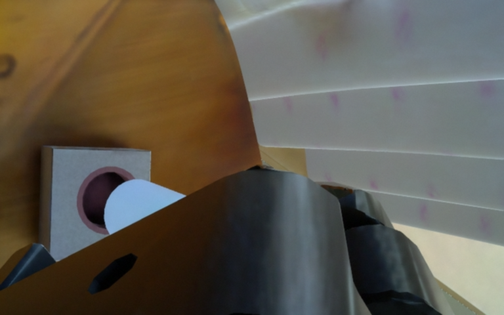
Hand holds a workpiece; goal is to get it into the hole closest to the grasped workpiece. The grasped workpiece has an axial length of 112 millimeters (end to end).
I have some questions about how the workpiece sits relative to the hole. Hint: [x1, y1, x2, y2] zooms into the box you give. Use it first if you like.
[30, 120, 210, 300]
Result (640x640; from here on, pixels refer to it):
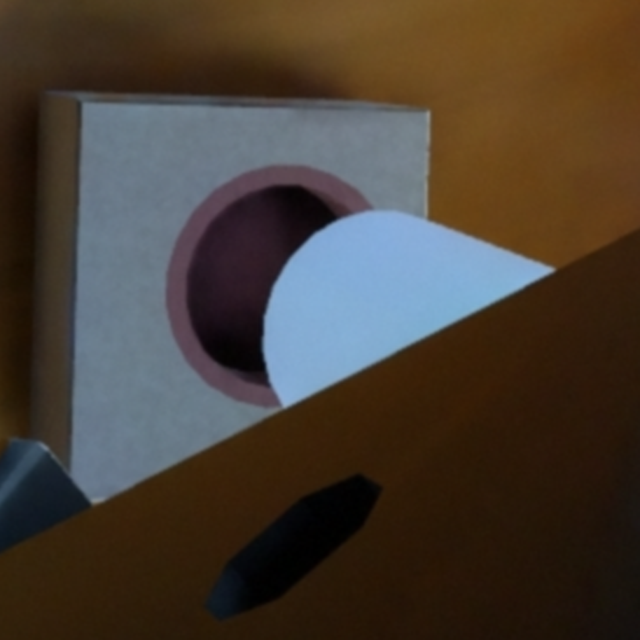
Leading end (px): (373, 328)
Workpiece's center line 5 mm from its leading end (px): (388, 337)
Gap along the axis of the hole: 55.5 mm
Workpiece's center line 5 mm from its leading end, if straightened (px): (387, 335)
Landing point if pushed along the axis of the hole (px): (251, 270)

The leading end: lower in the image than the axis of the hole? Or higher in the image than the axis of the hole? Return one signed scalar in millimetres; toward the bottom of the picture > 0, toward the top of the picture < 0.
-2.2

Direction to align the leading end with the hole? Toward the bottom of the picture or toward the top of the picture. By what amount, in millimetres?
2.2 mm down

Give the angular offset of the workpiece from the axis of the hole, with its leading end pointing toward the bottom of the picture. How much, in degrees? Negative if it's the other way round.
-2.0

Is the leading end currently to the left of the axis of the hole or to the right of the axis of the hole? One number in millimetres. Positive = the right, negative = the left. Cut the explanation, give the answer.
-4.2
